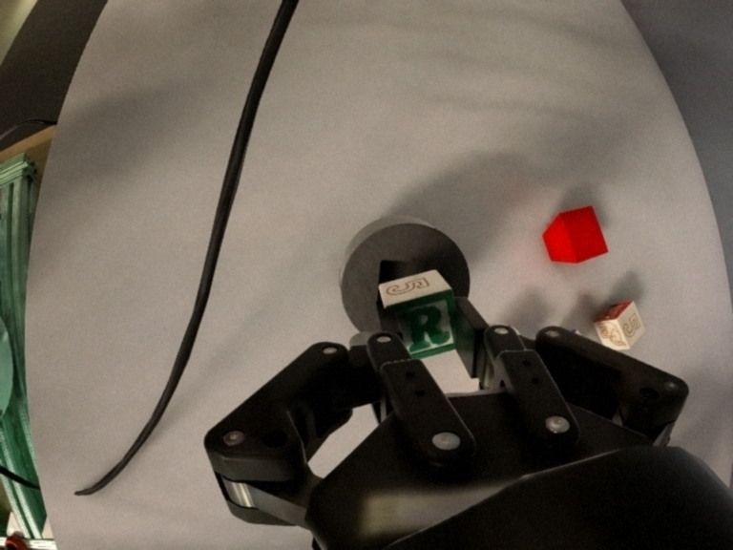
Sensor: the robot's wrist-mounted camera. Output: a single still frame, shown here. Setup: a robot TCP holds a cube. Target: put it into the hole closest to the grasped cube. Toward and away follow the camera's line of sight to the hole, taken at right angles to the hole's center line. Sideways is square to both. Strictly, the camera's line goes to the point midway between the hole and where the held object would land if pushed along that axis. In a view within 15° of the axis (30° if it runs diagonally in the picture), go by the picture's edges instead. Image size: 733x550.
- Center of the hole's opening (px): [407, 289]
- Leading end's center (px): [413, 303]
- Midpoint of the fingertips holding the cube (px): [420, 320]
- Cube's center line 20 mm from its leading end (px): [420, 318]
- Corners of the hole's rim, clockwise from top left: [380, 259], [439, 262], [432, 317], [376, 315]
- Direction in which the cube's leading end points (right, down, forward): [-0.04, -0.28, 0.96]
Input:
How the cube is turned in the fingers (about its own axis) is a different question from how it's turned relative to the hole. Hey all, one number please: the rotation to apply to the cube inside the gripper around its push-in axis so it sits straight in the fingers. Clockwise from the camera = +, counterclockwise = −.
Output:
13°
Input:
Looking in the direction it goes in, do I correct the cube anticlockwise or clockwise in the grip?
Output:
clockwise
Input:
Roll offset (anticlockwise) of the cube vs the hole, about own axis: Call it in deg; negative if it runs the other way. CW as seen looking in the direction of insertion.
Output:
+18
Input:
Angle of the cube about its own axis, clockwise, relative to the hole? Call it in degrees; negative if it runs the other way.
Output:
-18
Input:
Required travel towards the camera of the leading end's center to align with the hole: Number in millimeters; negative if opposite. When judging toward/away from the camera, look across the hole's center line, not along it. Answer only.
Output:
+3.4
